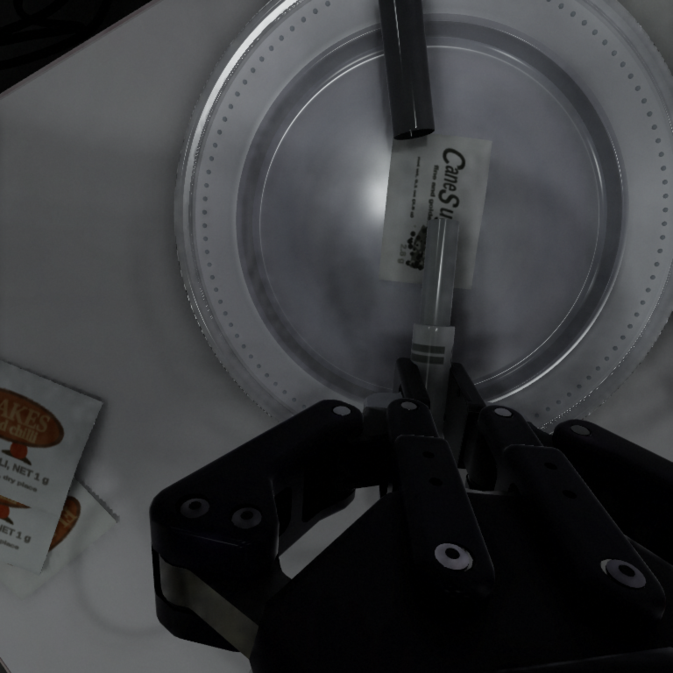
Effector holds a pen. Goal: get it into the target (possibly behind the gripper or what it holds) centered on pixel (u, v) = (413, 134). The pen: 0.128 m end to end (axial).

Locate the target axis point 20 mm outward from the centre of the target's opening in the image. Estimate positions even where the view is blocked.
[420, 193]
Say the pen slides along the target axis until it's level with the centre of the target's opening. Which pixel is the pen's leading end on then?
[434, 127]
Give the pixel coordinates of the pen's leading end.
[443, 221]
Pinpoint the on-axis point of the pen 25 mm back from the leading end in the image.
[436, 293]
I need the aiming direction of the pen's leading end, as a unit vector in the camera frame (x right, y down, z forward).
[0.07, -0.99, -0.09]
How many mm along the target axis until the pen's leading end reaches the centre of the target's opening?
30.9 mm
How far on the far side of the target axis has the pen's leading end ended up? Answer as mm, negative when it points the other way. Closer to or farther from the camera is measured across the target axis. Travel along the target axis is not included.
-5.0
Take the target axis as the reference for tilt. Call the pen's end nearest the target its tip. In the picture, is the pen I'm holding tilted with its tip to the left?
No
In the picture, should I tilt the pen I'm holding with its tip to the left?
Yes
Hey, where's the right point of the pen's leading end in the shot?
[459, 222]
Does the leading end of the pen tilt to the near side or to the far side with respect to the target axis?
Far side
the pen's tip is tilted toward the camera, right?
no
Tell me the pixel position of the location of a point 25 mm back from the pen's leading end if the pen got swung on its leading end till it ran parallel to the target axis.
[450, 292]
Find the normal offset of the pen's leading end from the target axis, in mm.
8.6
